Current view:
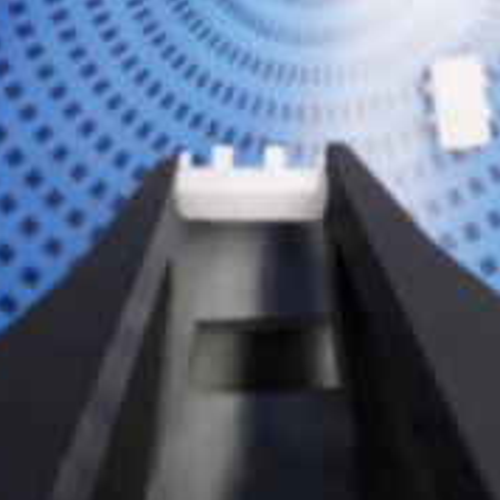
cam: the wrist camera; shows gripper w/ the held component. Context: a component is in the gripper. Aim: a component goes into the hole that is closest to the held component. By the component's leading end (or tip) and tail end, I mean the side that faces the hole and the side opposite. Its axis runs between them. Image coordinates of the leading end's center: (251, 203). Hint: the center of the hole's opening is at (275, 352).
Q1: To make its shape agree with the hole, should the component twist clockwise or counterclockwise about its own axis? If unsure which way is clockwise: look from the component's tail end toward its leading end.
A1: Counterclockwise
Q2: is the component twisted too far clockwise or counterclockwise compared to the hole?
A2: clockwise
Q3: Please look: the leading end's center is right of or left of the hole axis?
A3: Left
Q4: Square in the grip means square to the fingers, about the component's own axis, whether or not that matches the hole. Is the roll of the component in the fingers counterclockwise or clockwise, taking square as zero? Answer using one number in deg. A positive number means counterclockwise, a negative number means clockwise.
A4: -1
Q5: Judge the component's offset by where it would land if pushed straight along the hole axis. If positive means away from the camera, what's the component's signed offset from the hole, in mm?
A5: +20.4 mm
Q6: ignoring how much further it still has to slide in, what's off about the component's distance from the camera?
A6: it's too far
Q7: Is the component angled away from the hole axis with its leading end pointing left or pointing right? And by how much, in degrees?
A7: Right, 1°
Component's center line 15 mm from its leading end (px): (251, 167)
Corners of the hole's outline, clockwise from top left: (189, 320), (356, 312), (365, 385), (188, 395)
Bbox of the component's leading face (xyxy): [186, 184, 314, 222]
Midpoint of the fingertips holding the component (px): (252, 178)
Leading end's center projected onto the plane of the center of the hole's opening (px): (250, 224)
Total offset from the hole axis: 21.5 mm
